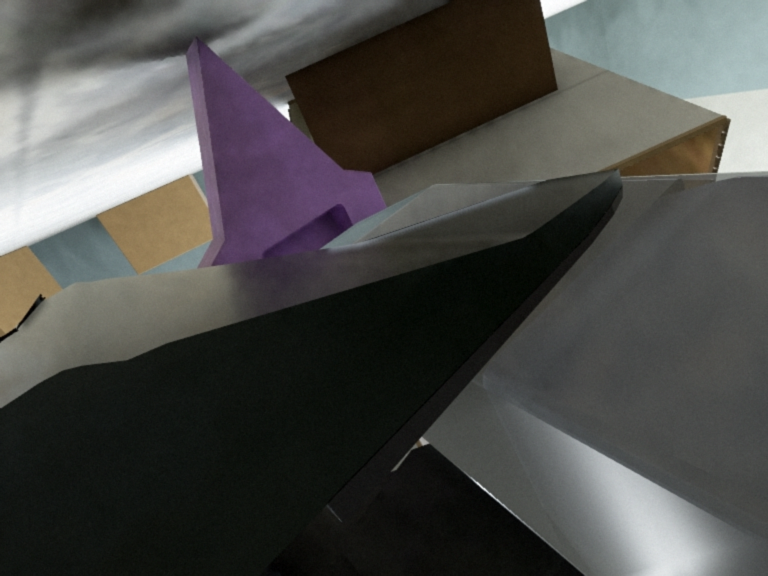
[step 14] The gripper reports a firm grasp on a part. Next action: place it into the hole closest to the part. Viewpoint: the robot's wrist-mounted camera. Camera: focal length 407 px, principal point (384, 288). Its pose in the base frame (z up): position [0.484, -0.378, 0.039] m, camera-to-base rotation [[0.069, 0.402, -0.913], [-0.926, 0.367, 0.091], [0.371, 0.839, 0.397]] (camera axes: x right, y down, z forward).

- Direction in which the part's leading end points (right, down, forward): [-0.51, -0.19, 0.84]
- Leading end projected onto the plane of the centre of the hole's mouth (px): (329, 269)
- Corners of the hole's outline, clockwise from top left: (259, 253), (341, 201), (379, 278), (309, 333)
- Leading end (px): (347, 272)
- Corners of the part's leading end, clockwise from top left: (295, 265), (360, 219), (392, 279), (335, 325)
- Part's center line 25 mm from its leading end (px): (379, 284)
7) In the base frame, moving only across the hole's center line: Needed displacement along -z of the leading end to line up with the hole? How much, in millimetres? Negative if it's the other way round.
2
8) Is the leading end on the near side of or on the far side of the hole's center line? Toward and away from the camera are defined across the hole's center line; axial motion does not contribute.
Far side
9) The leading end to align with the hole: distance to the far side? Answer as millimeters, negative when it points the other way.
-2
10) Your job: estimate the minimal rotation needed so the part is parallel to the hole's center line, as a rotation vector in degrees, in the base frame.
[0, 1, -6]
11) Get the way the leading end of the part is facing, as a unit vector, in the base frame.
[-0.88, 0.48, -0.01]
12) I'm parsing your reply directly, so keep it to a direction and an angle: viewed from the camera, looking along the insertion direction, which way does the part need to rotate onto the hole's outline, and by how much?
clockwise 2.9°
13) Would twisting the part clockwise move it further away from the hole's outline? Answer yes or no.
No
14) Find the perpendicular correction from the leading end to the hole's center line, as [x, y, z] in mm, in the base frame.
[0.5, 0.8, -1.7]
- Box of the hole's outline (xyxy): [259, 201, 379, 333]
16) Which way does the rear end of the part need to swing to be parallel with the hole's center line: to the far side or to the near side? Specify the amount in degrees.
4.4° to the far side
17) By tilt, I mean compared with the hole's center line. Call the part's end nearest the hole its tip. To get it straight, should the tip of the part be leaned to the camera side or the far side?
Lean it 4.4° to the camera side.
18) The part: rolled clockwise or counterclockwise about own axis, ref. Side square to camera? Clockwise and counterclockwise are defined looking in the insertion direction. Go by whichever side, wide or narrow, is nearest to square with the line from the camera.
Clockwise
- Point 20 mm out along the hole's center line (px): (350, 271)
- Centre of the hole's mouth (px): (325, 267)
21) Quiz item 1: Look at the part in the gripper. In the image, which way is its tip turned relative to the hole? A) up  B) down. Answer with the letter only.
A
